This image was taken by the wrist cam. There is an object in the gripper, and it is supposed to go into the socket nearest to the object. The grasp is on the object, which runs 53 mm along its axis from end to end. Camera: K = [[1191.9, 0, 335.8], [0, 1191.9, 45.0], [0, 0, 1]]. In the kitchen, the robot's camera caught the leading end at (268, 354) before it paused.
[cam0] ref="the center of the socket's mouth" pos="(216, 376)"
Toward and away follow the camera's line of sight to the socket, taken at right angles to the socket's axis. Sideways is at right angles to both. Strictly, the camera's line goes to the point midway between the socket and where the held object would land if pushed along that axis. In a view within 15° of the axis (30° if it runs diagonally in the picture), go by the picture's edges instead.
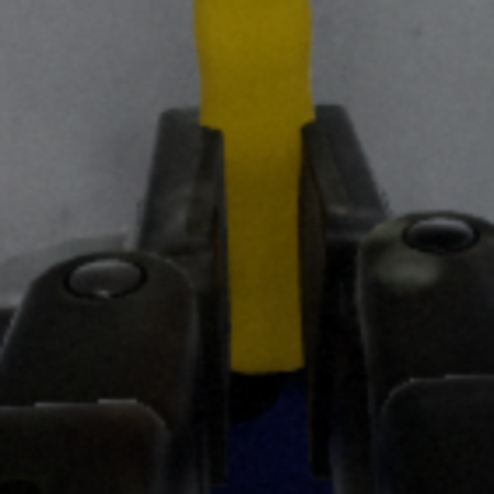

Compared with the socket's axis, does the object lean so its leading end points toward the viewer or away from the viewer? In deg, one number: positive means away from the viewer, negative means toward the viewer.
-7.7
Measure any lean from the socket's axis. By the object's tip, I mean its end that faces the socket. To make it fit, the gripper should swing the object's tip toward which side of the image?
Right
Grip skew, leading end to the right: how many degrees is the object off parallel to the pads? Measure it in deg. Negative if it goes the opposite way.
+0.6
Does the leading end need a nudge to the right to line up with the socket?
No
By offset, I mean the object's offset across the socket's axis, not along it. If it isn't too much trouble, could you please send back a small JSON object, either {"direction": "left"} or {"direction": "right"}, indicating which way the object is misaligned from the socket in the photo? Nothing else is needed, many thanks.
{"direction": "right"}
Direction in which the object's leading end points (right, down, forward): [0.03, 0.95, 0.30]
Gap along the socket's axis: 1.5 mm
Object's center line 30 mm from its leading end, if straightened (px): (177, 135)
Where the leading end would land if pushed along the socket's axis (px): (272, 363)
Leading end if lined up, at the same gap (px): (212, 367)
